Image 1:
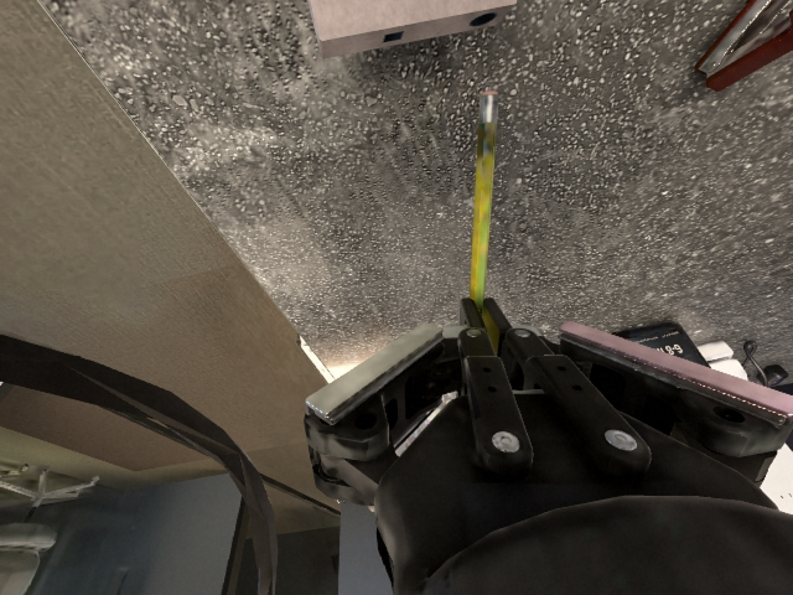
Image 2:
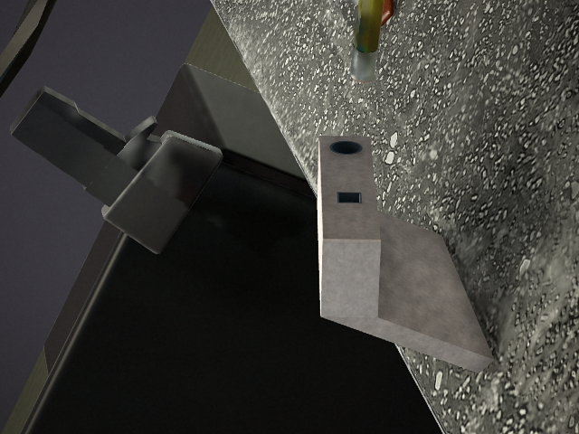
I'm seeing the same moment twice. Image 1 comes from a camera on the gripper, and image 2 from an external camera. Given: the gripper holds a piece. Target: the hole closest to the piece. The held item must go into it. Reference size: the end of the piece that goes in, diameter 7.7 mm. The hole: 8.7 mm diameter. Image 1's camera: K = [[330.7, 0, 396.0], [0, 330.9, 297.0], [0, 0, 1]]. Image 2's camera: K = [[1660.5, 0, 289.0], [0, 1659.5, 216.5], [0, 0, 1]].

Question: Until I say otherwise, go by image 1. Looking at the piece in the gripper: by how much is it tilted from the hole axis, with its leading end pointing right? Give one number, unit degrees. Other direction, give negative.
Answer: 10
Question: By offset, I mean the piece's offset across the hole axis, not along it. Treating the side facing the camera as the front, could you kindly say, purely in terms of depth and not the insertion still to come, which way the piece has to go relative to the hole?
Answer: Toward the front
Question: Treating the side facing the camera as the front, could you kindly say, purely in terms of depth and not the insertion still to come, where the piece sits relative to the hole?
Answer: Behind it
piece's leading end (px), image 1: (488, 91)
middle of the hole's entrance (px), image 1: (483, 19)
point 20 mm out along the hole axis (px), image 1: (489, 81)
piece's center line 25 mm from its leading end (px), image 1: (484, 158)
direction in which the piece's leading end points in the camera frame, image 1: [-0.04, -0.92, -0.38]
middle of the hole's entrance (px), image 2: (346, 147)
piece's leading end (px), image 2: (361, 78)
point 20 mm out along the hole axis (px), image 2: (347, 88)
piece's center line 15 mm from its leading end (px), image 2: (367, 36)
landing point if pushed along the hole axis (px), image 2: (359, 146)
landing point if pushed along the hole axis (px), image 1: (481, 24)
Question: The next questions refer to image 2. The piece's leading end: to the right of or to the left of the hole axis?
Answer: right
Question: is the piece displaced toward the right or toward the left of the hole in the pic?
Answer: toward the right
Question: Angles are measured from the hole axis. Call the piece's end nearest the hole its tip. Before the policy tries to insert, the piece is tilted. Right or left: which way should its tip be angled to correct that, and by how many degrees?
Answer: Right, 4 degrees
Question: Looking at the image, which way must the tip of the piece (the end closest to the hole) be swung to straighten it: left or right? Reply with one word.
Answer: right
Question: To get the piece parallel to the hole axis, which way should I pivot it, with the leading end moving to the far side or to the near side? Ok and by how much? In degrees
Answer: 10° to the near side
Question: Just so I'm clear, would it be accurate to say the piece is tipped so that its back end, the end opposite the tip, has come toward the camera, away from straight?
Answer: Yes
